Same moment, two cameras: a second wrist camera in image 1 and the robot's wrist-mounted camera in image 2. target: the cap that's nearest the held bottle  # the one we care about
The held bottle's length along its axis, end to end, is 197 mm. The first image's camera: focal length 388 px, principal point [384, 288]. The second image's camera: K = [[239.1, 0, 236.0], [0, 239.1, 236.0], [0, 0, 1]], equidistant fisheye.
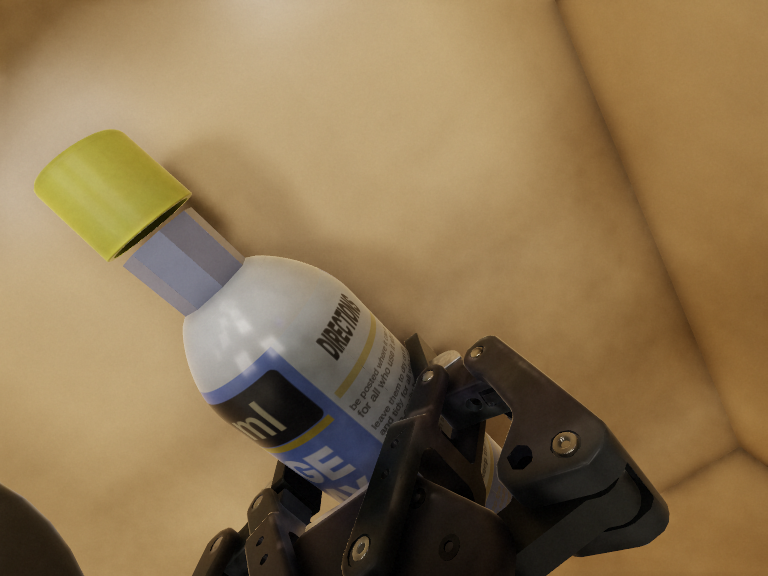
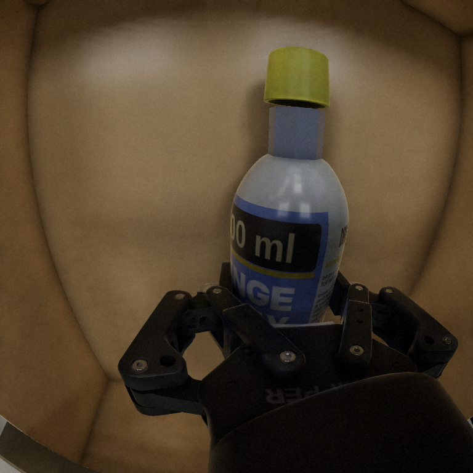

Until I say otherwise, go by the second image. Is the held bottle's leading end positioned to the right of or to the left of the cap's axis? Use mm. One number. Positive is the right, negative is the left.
+0.5
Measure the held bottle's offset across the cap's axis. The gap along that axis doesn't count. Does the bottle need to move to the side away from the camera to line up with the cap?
Yes
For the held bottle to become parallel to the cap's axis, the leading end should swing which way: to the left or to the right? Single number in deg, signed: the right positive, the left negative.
+1.4
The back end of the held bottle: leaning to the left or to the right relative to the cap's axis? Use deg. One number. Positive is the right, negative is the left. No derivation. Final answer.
+1.4
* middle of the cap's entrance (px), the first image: [152, 227]
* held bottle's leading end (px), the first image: [158, 235]
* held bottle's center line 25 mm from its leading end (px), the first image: [217, 287]
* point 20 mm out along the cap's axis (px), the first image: [199, 270]
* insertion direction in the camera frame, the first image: [-0.60, -0.70, -0.39]
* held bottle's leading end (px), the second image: [297, 109]
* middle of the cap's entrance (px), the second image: [296, 103]
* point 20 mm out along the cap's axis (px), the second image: [294, 141]
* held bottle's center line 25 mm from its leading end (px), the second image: [294, 157]
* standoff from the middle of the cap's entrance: 3.1 mm
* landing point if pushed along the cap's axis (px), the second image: [297, 103]
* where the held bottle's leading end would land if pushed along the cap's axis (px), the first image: [150, 228]
